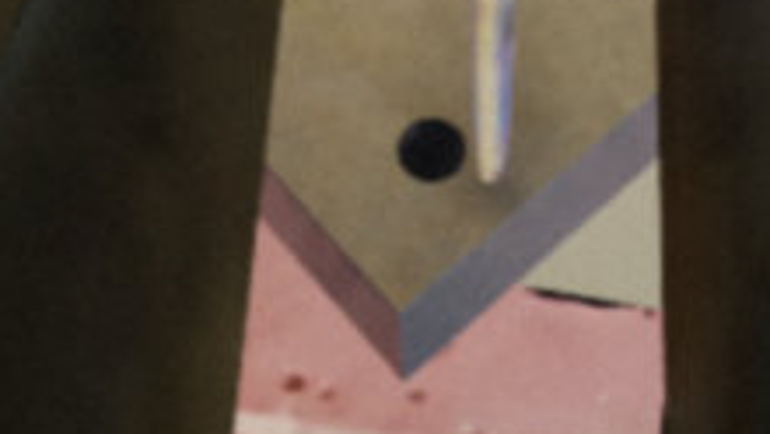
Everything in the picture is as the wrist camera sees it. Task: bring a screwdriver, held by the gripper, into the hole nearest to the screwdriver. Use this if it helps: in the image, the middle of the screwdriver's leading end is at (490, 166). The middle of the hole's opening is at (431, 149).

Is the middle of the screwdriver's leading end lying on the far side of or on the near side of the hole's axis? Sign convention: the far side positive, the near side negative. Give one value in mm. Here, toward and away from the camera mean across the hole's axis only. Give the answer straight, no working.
-3

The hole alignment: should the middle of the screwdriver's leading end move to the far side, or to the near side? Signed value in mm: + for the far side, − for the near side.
3

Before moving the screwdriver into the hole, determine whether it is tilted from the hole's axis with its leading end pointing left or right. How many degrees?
right, 1 deg

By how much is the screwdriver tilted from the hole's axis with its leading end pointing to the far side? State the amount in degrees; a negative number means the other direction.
5
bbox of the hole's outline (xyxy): [396, 118, 465, 182]
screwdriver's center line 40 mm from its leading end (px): (492, 35)
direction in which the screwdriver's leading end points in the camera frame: [0.01, 0.48, 0.88]
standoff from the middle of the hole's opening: 2 mm
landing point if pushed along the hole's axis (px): (490, 171)
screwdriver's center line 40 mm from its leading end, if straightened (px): (497, 7)
